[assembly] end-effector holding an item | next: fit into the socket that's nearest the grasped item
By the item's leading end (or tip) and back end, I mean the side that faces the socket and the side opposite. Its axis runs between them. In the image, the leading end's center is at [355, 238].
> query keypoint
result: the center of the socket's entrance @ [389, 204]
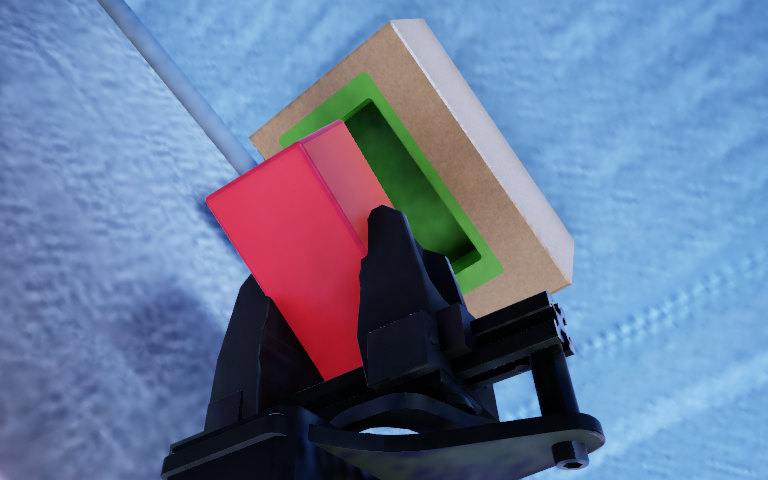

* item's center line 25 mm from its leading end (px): [323, 273]
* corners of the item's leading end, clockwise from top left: [257, 168], [342, 117], [454, 308], [367, 345]
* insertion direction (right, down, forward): [0.28, -0.32, 0.91]
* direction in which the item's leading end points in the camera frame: [0.27, -0.34, 0.90]
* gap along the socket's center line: 29.7 mm
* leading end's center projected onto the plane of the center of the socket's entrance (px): [385, 208]
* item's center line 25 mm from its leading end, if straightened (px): [322, 271]
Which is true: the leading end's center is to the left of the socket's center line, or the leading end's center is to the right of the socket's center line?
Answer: left
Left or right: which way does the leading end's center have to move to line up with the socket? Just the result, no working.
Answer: right
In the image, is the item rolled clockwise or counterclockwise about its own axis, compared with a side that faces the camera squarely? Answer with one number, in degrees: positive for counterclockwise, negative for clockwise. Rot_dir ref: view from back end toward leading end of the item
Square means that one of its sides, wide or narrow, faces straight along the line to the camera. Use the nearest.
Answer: -18
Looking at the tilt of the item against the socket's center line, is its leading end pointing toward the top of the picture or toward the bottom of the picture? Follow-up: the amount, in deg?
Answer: up, 1 deg
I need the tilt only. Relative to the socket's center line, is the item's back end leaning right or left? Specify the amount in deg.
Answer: right, 1 deg
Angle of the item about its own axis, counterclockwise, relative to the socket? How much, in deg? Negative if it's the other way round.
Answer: -6
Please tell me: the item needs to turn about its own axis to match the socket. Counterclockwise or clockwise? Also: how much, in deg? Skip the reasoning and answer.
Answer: counterclockwise, 6 deg
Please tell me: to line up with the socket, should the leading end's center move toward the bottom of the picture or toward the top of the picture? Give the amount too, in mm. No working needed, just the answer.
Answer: up, 1.6 mm
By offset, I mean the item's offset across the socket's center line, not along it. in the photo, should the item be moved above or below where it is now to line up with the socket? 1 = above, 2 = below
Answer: 1
